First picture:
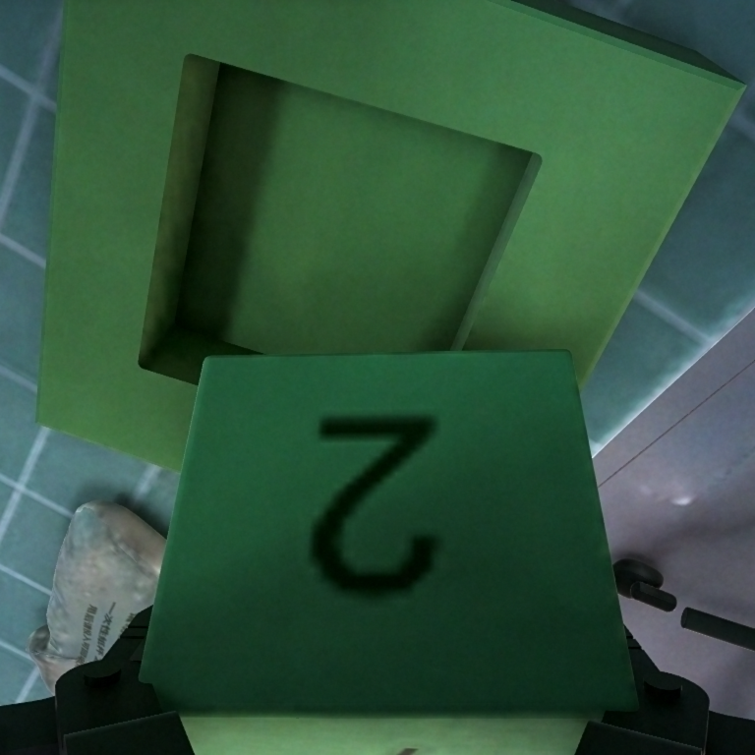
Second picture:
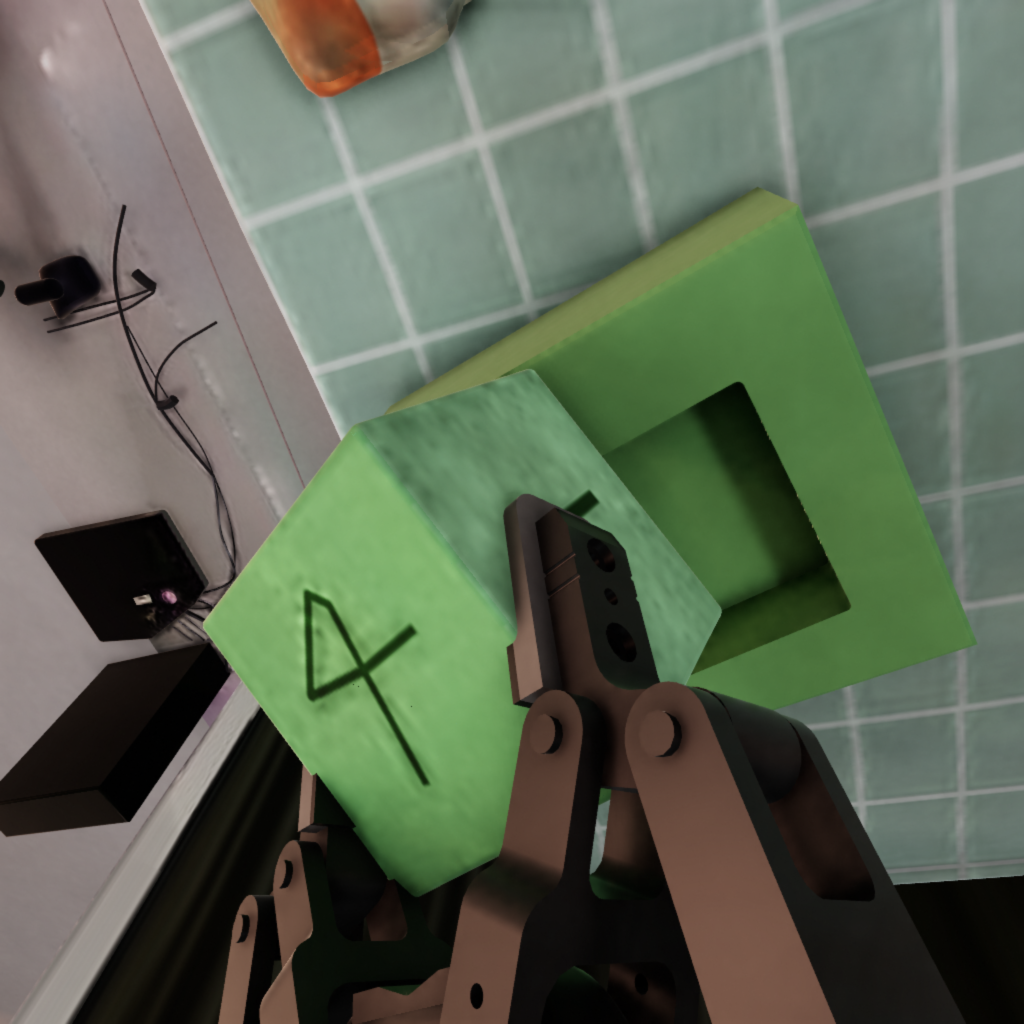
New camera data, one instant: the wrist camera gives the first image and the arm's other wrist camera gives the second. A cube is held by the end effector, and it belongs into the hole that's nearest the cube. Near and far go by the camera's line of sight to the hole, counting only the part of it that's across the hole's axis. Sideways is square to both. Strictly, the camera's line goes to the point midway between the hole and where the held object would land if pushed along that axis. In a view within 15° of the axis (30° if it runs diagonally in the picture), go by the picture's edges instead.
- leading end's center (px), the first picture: (382, 454)
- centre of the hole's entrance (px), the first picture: (316, 274)
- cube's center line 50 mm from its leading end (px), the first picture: (379, 690)
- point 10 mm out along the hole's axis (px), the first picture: (305, 292)
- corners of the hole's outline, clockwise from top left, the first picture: (187, 31), (543, 158), (415, 462), (137, 365)
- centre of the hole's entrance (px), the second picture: (674, 563)
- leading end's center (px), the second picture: (536, 565)
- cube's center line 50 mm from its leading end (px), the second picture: (424, 660)
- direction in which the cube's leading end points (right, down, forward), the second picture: [0.47, -0.31, 0.83]
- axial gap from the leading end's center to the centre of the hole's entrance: 18 mm
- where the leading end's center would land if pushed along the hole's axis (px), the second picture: (542, 528)
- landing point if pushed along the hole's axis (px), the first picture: (394, 409)
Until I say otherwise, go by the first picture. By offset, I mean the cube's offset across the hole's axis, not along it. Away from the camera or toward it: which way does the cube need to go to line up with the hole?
toward
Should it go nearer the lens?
Yes
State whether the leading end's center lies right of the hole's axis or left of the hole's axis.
right
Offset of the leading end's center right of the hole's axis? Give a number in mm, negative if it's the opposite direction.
+28
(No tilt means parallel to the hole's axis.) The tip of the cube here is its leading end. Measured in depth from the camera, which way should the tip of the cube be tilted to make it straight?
Away from the camera
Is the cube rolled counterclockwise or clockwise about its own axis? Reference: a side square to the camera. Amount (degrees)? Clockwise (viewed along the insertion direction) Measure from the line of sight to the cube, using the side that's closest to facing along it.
clockwise, 1°
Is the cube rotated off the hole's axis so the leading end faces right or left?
left
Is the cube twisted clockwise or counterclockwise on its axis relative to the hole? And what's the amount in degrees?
counterclockwise, 14°
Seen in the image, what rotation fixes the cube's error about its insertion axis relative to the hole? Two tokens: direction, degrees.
clockwise 14
